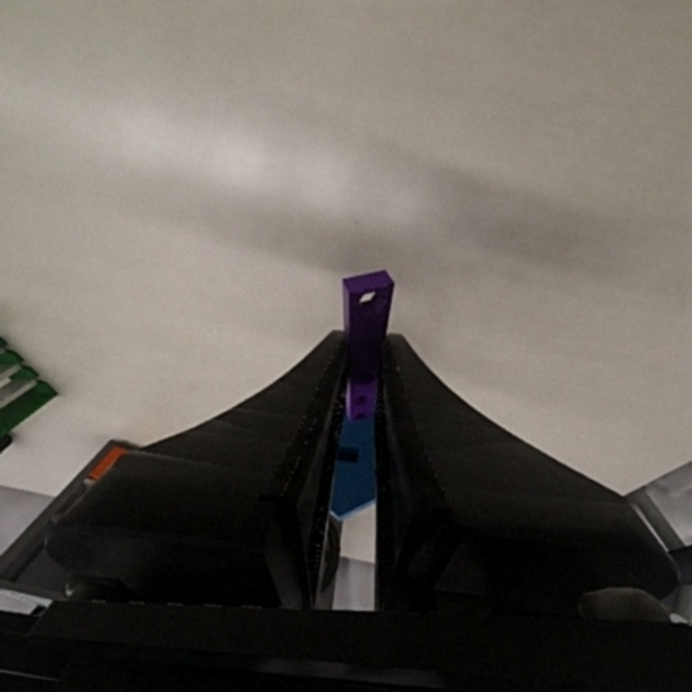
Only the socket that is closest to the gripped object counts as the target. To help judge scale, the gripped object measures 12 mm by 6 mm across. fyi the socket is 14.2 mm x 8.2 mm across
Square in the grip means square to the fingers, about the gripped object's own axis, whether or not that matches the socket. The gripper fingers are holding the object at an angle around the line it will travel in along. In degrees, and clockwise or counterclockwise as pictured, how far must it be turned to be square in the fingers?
22 degrees, clockwise

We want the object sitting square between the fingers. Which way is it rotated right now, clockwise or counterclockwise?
Right now it's rotated counterclockwise, by 22°.

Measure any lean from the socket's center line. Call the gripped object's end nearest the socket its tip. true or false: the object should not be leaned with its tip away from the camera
true

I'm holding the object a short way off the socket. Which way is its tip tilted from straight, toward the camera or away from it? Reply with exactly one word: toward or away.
away

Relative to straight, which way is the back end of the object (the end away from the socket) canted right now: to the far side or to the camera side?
Camera side

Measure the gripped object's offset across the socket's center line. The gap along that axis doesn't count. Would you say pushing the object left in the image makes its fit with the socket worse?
No

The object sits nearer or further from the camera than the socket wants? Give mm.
Further, 9 mm.

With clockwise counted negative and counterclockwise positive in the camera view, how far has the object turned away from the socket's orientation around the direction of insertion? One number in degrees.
+24°
